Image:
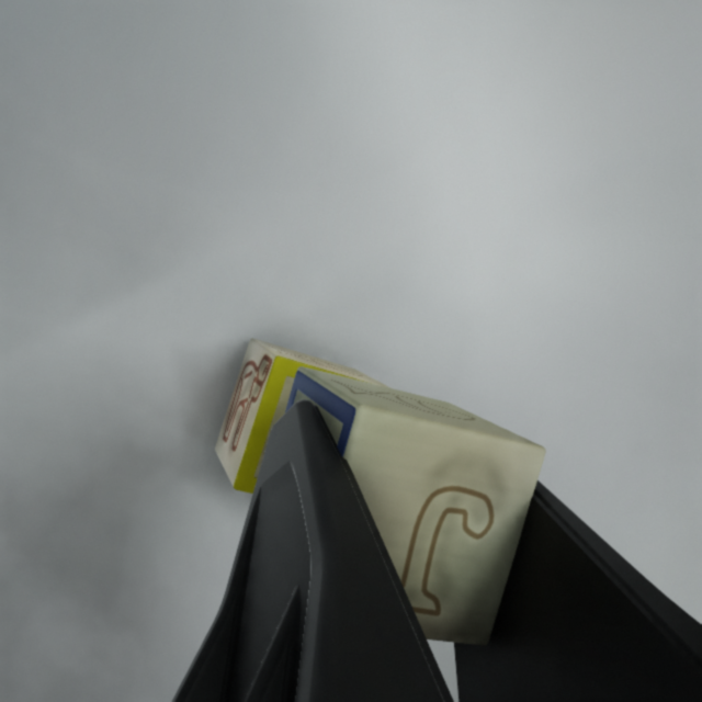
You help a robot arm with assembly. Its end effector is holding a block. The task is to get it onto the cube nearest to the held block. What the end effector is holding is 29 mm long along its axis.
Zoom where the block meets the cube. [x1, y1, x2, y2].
[170, 280, 580, 690]
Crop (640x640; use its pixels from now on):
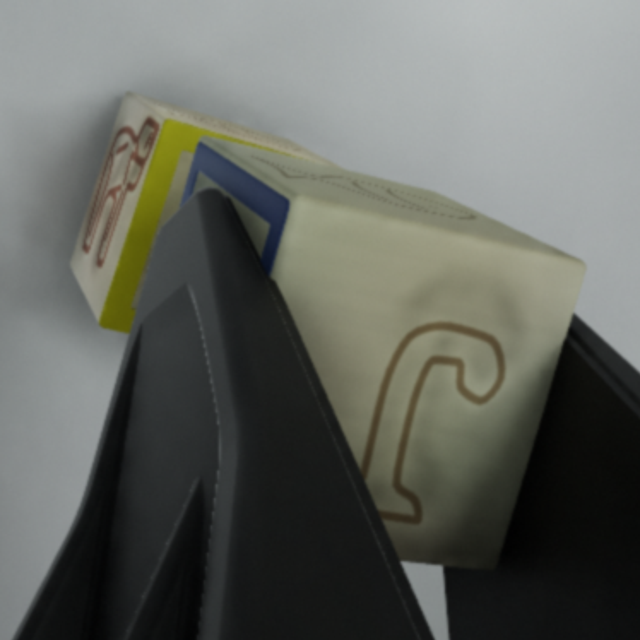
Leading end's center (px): (286, 292)
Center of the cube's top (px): (233, 249)
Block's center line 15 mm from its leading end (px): (338, 338)
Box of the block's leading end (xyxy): [122, 132, 438, 436]
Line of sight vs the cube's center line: 22°
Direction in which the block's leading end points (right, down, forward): [-0.33, -0.15, 0.93]
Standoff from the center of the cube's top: 32 mm
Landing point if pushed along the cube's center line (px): (211, 221)
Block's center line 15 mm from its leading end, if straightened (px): (336, 339)

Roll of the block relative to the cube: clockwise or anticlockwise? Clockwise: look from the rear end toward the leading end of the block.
Anticlockwise

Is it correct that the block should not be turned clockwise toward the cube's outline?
No

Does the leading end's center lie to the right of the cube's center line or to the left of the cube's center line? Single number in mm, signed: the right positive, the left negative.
-3

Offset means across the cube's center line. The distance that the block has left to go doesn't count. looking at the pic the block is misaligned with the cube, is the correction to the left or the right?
to the right

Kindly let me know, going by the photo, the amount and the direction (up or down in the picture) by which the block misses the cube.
Up, 4 mm

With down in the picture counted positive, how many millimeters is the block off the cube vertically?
-4 mm

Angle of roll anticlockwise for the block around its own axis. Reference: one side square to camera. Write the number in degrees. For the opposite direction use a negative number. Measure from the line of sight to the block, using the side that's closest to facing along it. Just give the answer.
28
